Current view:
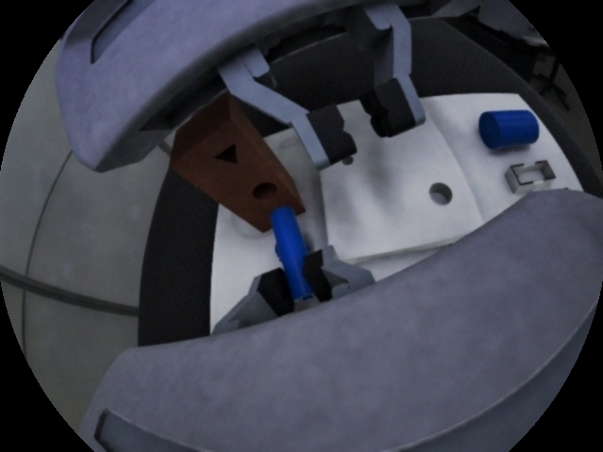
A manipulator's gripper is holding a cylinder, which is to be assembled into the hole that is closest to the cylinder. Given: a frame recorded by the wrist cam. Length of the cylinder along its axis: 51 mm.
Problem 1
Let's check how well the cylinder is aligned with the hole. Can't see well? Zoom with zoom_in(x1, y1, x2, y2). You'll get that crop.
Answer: zoom_in(220, 150, 370, 300)
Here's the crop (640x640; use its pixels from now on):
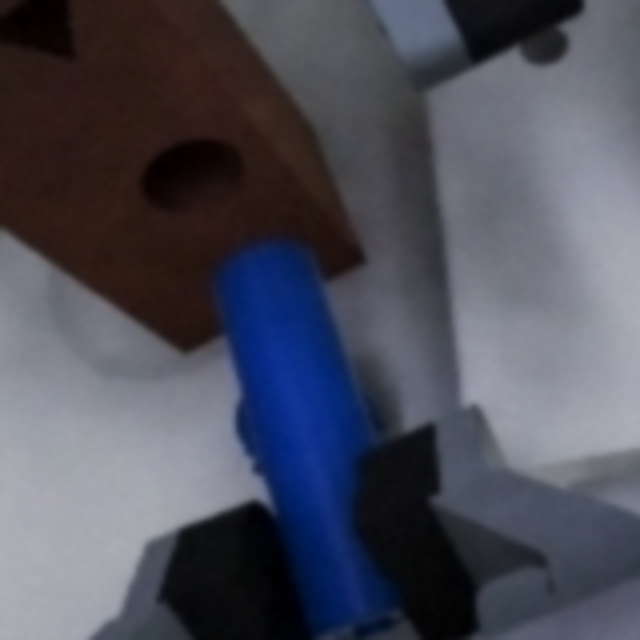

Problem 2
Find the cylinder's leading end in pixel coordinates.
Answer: (263, 270)

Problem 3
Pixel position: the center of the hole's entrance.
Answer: (193, 177)

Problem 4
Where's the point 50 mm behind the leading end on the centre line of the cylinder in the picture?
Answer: (373, 627)

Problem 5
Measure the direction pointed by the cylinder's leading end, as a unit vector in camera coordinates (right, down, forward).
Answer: [-0.29, -0.84, 0.46]

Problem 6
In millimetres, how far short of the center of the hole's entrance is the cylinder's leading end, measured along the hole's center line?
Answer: 19.7 mm

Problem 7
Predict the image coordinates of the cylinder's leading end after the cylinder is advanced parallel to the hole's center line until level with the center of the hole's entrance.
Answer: (230, 165)

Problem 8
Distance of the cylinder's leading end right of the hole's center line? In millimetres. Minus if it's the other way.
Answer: 5.7

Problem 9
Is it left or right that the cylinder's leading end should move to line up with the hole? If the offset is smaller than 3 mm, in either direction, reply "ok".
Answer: Left

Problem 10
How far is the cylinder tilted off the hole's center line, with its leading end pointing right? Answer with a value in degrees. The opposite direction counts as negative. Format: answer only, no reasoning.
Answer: 1
